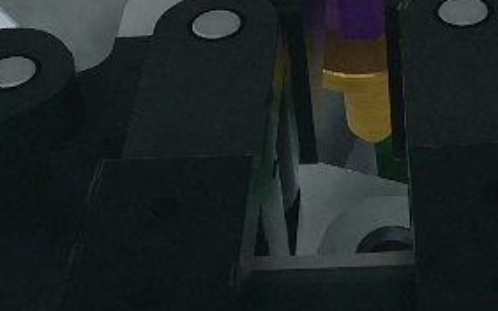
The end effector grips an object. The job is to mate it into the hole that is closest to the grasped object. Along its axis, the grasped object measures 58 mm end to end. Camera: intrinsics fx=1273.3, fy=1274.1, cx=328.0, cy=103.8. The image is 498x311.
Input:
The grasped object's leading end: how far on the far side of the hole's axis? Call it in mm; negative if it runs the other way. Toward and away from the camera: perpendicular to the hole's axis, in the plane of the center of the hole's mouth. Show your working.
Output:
Lower end at x=374, y=130, hole at x=391, y=256
Gap along the axis ≈ 30.3 mm
Pushed straight in, it lands at x=386, y=236
Its miss has a component of 19.9 px to the far side
Scale that way ≈ 4.9 px/mm
Offset = 19.9 / 4.9 = 4.1 mm
So: 4.1
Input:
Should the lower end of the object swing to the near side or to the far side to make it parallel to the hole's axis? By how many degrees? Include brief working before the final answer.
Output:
Lower end at x=374, y=130
20 mm back along its center line: x=366, y=46
If it were straight, that would be at x=364, y=45
The difference has a component of 1.8 px to the near side
At about 5.21 px/mm, that's 1.8 / 5.21 = 0.3 mm
Its upper end leans asin(0.3 / 20) = 1° that way, so its lower end points to the far side
So: Near side, 1°
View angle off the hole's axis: 32°
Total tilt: 1°
